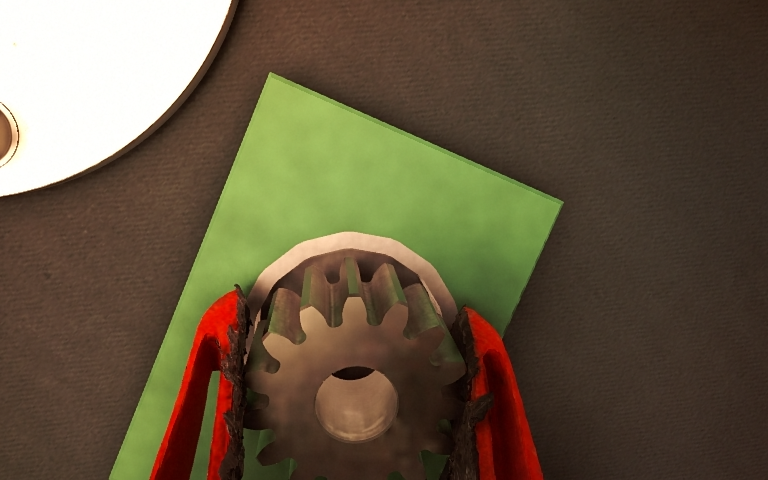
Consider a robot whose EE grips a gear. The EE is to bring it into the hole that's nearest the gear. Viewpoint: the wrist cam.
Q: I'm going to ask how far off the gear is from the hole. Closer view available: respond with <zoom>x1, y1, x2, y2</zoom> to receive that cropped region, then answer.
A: <zoom>200, 110, 570, 480</zoom>
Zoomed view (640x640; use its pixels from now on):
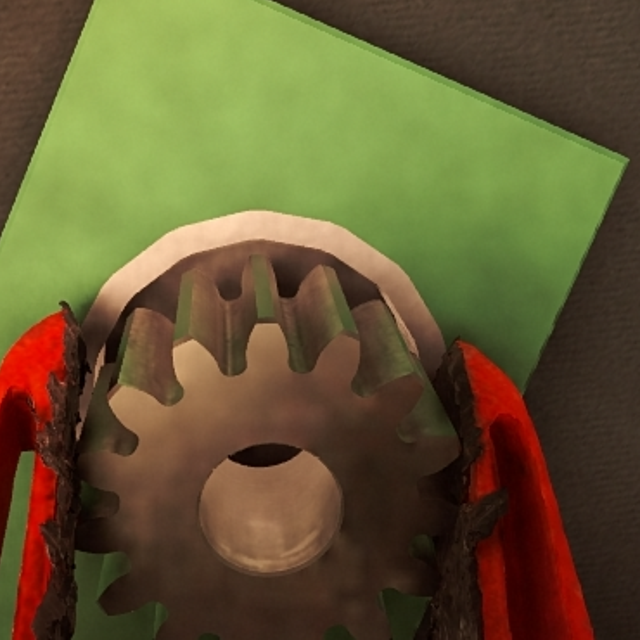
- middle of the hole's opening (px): (260, 404)
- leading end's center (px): (261, 412)
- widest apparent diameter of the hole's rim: 333 px
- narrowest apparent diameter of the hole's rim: 317 px
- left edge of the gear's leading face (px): (96, 441)
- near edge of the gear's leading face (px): (233, 255)
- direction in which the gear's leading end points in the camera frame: [-0.09, -0.23, 0.97]
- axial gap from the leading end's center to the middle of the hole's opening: 2.7 mm
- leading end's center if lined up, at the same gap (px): (261, 410)
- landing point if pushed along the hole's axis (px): (260, 406)
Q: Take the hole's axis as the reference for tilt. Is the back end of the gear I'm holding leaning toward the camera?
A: No.
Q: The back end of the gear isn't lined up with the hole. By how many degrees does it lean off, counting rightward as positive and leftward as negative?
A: -1.9°
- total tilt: 5.4°
